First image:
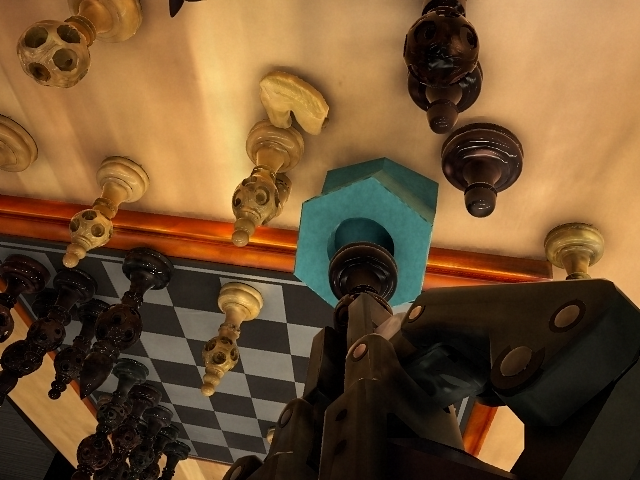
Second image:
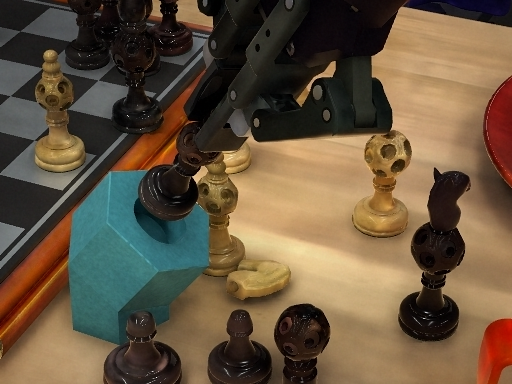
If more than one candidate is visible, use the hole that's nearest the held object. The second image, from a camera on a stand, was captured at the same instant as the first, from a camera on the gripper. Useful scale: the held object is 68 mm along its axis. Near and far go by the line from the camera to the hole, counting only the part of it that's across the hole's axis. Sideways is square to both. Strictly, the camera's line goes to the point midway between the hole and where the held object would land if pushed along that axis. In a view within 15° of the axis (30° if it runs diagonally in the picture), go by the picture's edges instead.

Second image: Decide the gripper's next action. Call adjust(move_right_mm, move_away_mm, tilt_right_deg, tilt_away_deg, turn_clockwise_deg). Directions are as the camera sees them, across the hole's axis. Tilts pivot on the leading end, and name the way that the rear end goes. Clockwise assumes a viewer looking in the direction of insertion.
adjust(5.2, 4.4, 7, 10, 0)
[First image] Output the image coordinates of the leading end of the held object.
(362, 272)
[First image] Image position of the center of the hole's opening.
(360, 250)
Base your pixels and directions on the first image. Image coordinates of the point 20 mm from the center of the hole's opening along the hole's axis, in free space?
(352, 261)
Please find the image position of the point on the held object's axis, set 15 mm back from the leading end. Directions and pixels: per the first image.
(363, 288)
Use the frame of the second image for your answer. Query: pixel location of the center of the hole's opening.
(160, 218)
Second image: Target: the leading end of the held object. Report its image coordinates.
(165, 196)
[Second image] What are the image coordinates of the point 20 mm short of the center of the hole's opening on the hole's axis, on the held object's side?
(182, 194)
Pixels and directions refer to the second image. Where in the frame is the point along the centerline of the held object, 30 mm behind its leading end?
(188, 160)
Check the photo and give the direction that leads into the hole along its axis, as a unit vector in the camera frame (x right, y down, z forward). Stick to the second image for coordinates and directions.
[-0.57, 0.57, 0.59]
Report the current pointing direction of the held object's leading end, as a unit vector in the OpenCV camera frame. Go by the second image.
[-0.40, 0.56, 0.73]
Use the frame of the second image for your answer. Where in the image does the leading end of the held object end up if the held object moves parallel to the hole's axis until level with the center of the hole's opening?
(148, 215)
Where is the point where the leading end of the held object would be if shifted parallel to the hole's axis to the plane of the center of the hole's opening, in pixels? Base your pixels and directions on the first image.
(368, 264)
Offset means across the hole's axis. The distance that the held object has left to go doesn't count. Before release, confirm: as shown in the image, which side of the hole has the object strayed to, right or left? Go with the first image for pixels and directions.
Right
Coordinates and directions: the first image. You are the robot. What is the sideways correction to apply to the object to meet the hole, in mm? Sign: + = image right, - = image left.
-3.7 mm
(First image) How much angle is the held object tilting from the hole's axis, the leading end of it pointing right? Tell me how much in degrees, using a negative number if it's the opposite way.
-9
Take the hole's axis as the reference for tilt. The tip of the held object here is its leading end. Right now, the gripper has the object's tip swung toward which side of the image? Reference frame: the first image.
Left
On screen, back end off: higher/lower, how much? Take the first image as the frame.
Lower, 8°
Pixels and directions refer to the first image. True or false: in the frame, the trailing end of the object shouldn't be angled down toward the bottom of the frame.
True
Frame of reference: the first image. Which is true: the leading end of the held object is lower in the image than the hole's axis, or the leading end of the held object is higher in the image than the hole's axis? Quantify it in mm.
lower, 5.7 mm
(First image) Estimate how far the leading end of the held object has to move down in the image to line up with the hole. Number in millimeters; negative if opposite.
-5.7
